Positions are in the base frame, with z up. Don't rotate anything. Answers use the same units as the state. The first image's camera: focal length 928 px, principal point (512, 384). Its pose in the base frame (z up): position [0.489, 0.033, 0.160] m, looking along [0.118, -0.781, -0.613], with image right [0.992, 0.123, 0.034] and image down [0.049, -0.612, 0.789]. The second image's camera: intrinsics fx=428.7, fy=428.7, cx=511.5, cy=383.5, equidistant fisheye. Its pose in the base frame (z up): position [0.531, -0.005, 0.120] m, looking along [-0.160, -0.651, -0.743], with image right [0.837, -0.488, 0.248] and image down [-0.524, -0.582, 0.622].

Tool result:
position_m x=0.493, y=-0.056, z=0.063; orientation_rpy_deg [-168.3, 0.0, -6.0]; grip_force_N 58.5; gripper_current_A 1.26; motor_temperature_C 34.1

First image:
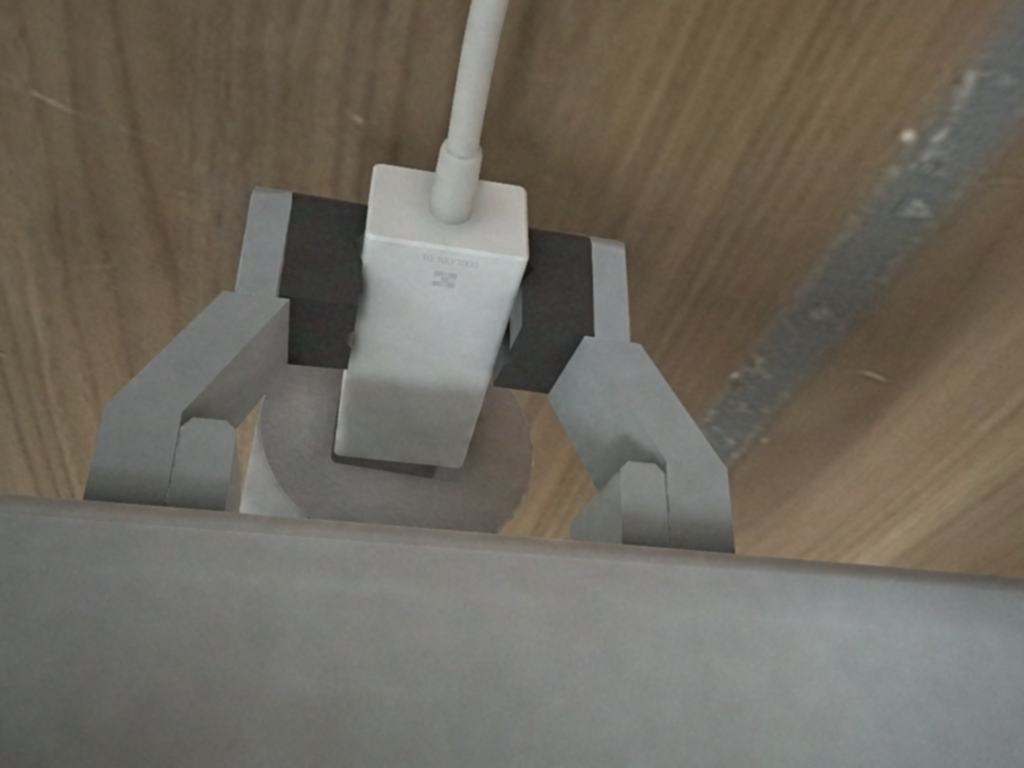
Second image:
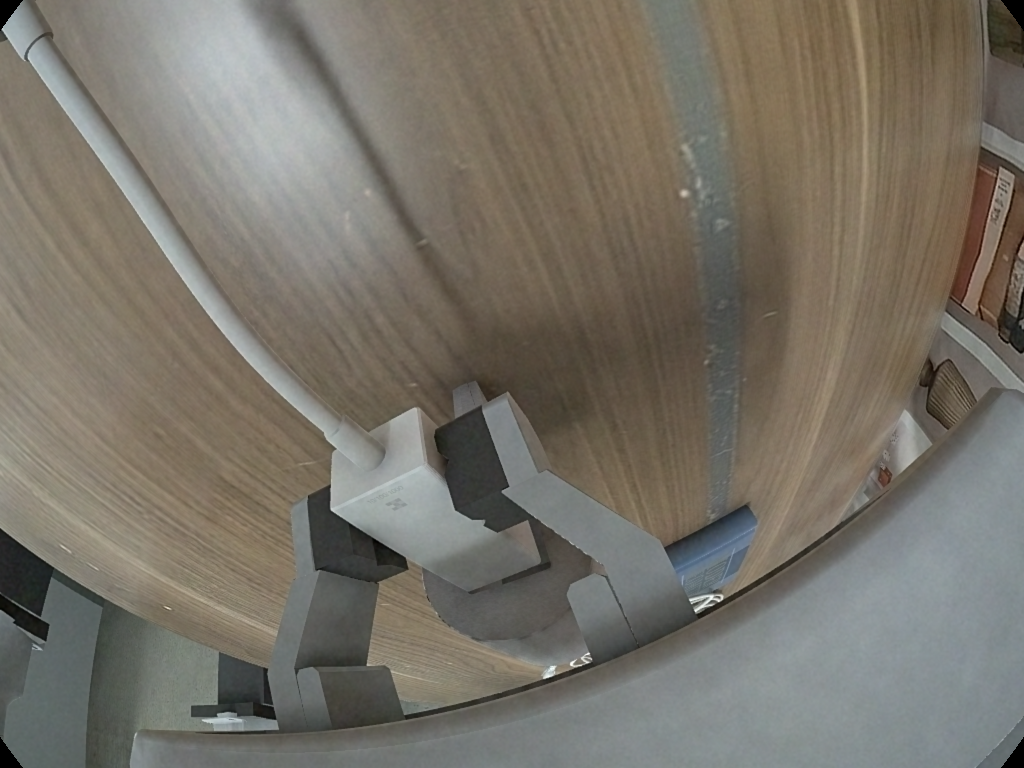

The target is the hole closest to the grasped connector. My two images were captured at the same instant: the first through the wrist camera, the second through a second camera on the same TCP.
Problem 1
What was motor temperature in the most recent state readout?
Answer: 34.1 C
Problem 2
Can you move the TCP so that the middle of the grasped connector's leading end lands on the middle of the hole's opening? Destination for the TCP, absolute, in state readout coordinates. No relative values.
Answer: x=0.493, y=-0.058, z=0.063
